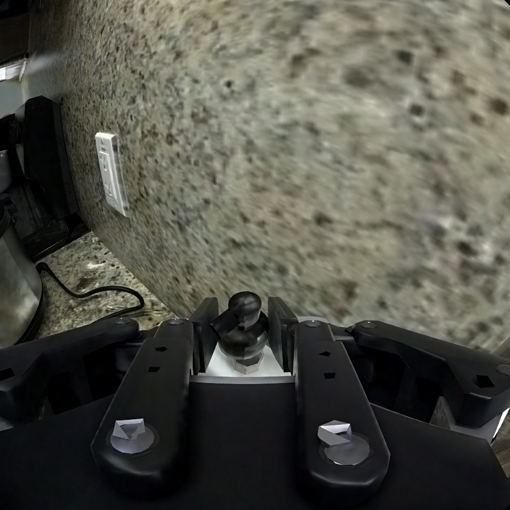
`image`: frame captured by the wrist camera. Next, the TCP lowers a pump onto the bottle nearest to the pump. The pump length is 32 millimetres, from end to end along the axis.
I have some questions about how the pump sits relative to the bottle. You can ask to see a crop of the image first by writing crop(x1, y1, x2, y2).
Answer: crop(190, 260, 330, 400)
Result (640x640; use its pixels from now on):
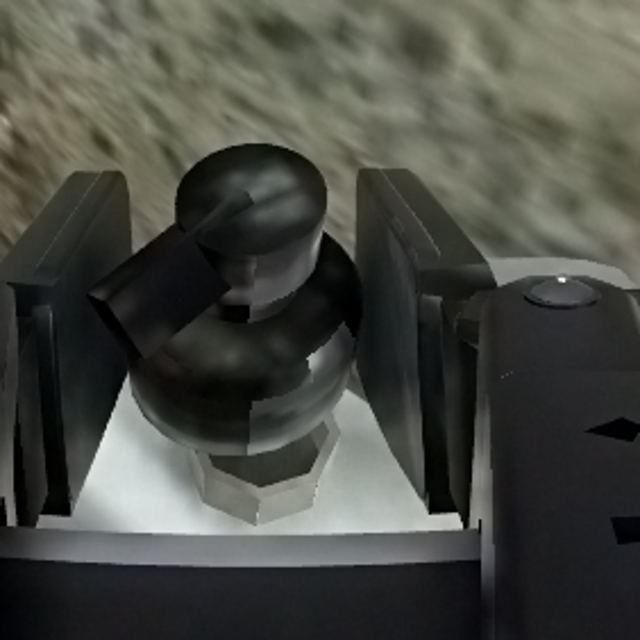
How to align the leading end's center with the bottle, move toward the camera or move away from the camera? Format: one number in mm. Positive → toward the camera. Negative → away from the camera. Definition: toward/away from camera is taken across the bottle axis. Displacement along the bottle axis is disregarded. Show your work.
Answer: Leading end at [240, 363], bottle at [262, 428]
Gap along the axis ≈ 19.1 mm
Pushed straight on, it lands at [233, 438]
Its miss has a component of 13.9 px toward the camera
Scale that way ≈ 6.85 px/mm
Offset = 13.9 / 6.85 = 2.0 mm
So: -2.0
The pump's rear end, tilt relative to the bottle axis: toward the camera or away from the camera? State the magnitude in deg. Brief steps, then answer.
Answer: Leading end at [240, 363]
30 mm back along its center line: [250, 198]
If it were straight, that would be at [256, 196]
The difference has a component of 1.8 px toward the camera
At about 8.37 px/mm, that's 1.8 / 8.37 = 0.2 mm
Its rear end leans asin(0.2 / 30) = 0° that way
So: 0 deg
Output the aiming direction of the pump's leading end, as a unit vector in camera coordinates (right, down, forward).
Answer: [-0.07, 0.77, 0.64]
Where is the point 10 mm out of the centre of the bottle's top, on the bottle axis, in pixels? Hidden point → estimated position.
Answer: [268, 390]
